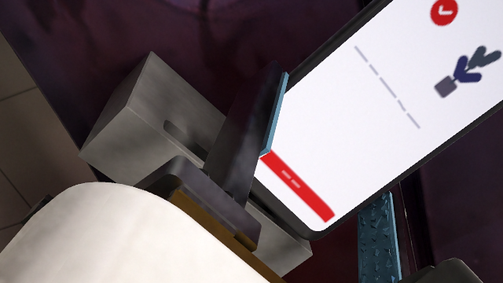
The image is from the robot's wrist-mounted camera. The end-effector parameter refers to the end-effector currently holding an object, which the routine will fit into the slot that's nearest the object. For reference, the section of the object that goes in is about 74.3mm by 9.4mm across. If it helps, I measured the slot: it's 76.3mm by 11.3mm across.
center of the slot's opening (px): (223, 171)
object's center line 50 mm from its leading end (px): (342, 133)
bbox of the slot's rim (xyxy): [162, 117, 276, 220]
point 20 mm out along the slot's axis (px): (253, 146)
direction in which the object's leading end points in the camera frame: [-0.74, 0.63, 0.26]
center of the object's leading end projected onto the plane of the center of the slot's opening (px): (252, 205)
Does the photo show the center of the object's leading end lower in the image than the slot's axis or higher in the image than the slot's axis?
lower
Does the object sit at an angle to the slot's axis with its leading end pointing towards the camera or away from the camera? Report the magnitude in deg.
towards, 2°
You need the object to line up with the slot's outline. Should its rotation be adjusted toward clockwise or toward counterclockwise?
It should be adjusted toward counterclockwise.
